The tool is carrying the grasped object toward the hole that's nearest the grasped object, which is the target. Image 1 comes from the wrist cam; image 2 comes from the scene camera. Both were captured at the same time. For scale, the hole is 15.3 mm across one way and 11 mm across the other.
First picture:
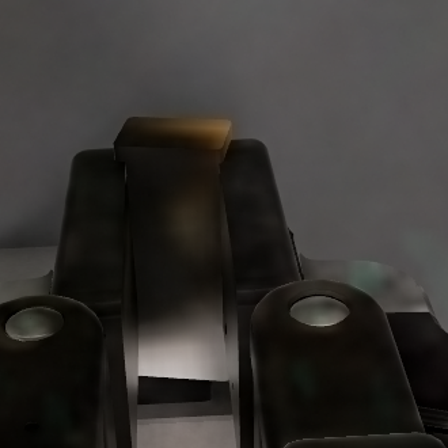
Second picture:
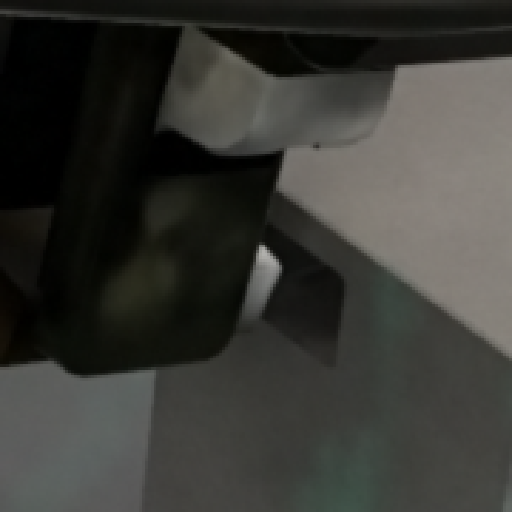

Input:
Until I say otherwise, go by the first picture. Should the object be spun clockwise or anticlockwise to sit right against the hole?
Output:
anticlockwise

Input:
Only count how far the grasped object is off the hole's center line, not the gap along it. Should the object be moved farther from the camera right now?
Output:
Yes

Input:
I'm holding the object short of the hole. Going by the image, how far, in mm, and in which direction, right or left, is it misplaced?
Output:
4.1 mm, right

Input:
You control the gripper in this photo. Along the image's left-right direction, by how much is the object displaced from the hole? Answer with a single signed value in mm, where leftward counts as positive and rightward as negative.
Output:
-4.1 mm

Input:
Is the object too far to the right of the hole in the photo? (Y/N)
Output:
Y

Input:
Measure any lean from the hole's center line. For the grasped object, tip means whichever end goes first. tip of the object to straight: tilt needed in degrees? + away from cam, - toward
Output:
-11°
